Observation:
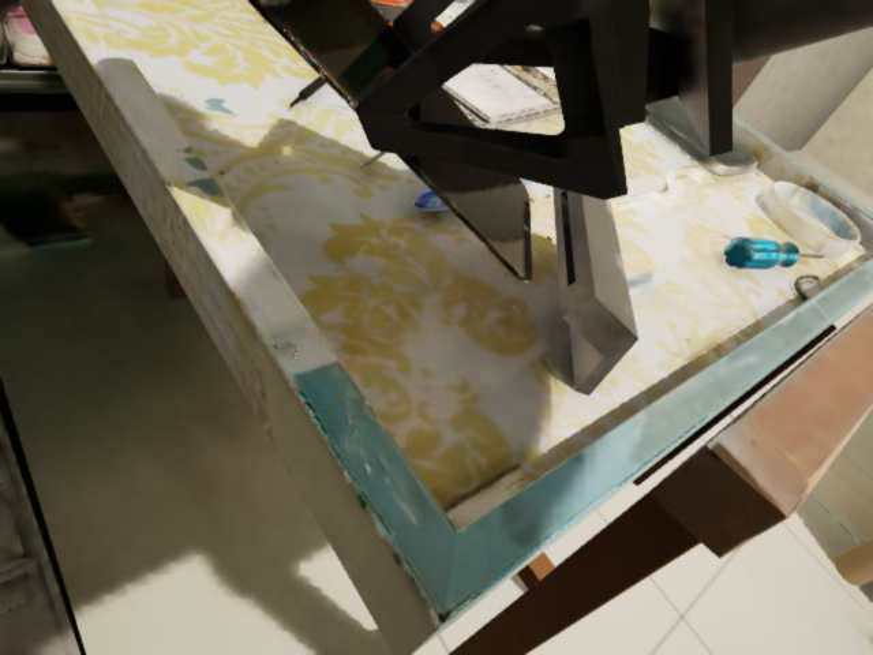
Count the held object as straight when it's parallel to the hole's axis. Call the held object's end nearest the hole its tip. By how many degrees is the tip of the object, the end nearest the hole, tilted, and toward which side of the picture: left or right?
3° to the left

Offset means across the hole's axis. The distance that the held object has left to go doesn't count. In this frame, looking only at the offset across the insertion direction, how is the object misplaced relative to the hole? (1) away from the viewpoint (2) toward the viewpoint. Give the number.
2

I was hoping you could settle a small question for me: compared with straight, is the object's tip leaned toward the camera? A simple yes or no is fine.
No

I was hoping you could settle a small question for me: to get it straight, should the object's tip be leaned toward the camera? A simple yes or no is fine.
Yes

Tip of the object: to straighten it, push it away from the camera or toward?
Toward

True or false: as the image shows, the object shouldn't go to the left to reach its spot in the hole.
True
